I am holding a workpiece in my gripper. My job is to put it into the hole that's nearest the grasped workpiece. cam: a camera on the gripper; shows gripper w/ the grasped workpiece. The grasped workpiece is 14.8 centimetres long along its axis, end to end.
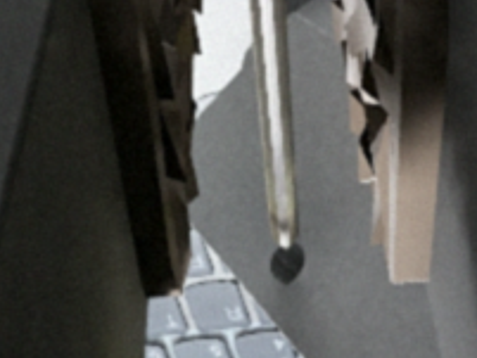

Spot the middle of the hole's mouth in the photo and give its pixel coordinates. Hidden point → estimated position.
(287, 263)
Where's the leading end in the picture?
(286, 250)
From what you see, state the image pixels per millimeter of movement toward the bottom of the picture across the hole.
7.2
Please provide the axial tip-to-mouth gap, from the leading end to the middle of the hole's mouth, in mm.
0
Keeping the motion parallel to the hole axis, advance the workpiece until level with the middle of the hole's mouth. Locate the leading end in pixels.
(287, 250)
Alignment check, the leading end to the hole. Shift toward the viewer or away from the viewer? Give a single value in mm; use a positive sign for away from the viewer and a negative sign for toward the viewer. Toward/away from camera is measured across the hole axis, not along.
-1
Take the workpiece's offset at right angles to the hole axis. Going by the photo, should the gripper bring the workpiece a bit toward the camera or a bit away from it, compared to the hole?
A bit toward the camera, 1 mm.
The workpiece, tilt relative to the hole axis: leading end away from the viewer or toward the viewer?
Away
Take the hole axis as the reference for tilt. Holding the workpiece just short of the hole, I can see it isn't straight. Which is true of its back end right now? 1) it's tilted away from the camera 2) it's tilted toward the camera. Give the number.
2
